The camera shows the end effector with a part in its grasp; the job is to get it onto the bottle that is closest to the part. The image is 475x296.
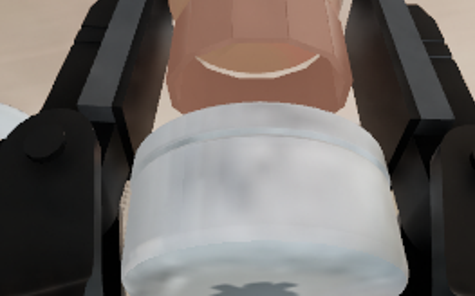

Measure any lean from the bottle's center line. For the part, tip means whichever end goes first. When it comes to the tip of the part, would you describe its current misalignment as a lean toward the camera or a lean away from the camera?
Away
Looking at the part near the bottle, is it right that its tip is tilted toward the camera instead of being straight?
No
